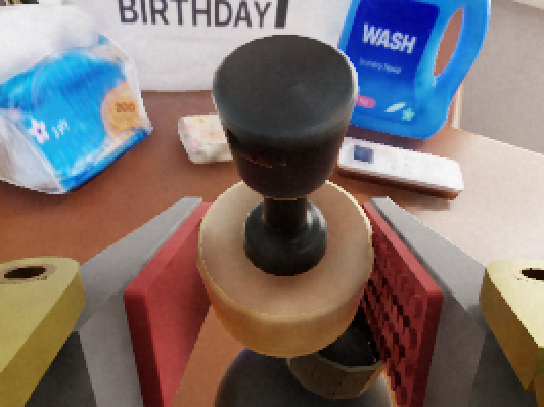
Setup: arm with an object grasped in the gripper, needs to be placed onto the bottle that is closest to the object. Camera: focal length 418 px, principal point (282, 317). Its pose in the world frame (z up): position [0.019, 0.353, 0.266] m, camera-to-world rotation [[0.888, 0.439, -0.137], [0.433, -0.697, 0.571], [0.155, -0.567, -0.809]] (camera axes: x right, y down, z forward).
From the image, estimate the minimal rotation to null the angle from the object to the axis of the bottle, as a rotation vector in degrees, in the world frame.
[-14, 3, 0]
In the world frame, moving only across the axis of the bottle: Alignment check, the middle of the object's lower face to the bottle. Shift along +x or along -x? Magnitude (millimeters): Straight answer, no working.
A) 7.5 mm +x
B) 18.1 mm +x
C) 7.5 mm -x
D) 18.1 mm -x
B
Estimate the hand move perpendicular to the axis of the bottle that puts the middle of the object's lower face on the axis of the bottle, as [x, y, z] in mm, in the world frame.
[18.1, 10.7, 0.0]
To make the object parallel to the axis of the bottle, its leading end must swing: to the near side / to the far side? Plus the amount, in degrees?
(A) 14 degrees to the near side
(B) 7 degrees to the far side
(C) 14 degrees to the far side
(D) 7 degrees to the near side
A
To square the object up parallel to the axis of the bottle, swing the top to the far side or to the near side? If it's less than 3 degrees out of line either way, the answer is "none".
Far side
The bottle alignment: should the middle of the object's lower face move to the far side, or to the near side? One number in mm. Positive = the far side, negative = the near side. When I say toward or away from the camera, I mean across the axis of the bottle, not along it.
8.6
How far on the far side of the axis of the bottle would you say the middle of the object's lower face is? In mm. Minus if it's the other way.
-8.6
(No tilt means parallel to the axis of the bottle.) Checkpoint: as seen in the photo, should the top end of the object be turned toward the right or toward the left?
right
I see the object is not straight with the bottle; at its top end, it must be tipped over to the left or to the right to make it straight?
It must be tipped to the right.
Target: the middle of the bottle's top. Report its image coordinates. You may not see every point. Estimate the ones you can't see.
(347, 323)
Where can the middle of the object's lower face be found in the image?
(285, 288)
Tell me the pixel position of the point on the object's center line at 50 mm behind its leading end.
(285, 128)
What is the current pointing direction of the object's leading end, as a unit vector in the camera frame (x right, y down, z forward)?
[0.01, 0.40, 0.92]
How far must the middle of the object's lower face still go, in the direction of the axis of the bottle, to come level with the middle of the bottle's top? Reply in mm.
15.1 mm
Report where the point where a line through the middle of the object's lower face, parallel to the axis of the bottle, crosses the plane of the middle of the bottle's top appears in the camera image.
(276, 322)
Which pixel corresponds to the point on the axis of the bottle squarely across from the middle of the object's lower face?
(364, 291)
